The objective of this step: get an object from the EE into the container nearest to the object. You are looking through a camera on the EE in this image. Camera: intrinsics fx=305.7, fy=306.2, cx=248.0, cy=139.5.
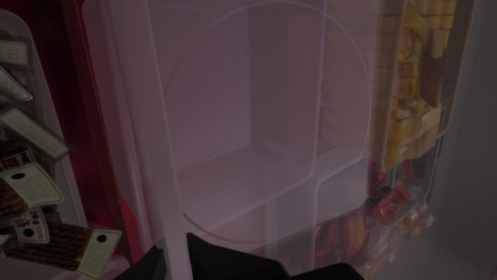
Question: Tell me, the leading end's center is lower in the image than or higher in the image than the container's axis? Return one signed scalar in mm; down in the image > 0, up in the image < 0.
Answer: 14

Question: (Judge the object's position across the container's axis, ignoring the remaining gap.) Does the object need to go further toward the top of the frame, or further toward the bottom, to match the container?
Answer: Further toward the top

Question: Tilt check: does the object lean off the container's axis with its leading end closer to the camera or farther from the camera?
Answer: Farther

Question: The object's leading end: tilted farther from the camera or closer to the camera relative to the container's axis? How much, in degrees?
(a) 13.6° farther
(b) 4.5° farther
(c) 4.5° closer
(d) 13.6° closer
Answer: a

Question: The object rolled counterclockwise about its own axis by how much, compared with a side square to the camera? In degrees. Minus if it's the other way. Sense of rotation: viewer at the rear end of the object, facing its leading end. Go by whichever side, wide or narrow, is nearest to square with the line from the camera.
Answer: 30.8

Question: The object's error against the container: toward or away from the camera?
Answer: Toward

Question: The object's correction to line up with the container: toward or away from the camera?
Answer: Away

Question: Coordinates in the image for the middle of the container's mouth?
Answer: (245, 108)

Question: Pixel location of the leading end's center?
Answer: (281, 132)

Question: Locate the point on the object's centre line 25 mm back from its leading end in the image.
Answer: (296, 139)

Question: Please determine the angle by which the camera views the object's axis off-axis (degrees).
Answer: 36.4

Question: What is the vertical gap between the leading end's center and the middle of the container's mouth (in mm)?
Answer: 82

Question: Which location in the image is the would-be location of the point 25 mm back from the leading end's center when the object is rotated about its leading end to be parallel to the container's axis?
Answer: (300, 139)

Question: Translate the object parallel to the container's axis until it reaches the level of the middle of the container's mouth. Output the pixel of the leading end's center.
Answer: (231, 116)
